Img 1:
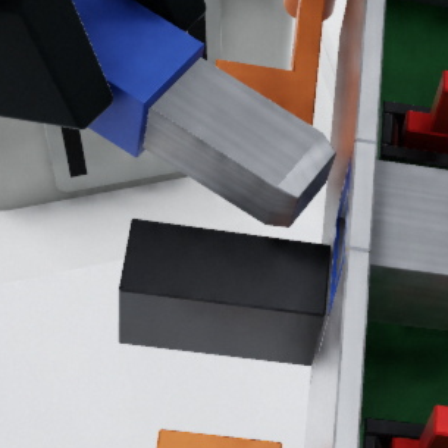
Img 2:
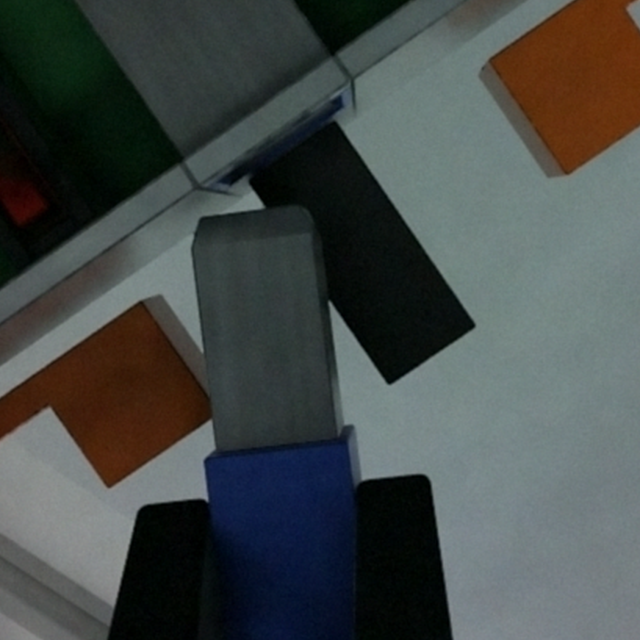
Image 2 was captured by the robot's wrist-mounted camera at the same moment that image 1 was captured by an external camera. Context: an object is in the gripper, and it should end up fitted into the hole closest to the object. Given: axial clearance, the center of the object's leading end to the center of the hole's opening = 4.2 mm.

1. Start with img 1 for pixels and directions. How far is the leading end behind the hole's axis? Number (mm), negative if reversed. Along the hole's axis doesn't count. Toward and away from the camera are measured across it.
3.2
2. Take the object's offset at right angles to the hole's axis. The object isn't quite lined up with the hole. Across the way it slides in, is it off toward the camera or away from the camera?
away
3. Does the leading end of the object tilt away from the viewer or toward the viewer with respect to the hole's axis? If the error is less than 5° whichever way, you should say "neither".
Toward
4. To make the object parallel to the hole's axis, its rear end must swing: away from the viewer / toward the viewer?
Toward
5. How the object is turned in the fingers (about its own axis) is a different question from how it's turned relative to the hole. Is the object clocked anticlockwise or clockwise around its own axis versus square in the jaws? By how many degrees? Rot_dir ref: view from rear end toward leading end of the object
0°
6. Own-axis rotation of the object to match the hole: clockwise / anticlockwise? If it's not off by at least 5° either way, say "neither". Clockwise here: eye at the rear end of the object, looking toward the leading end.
neither
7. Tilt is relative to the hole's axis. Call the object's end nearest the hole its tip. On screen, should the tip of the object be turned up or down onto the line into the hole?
up
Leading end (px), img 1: (313, 190)
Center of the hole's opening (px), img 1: (340, 236)
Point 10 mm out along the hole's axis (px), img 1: (265, 225)
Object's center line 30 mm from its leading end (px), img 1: (128, 74)
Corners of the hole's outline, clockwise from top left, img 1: (349, 174), (342, 256), (331, 298), (338, 218)
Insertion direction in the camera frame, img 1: [0.98, 0.14, 0.15]
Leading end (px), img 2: (254, 212)
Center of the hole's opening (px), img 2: (283, 141)
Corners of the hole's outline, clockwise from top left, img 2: (222, 176), (336, 99), (338, 110), (235, 180)
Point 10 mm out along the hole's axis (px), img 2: (339, 224)
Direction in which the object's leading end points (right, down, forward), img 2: [-0.12, -0.99, 0.01]
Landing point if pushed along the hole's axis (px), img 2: (230, 177)
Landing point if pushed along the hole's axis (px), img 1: (344, 195)
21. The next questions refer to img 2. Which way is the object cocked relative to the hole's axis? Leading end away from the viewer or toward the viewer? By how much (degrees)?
Away, 2°
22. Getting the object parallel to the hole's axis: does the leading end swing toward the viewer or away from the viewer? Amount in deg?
Toward, 2°
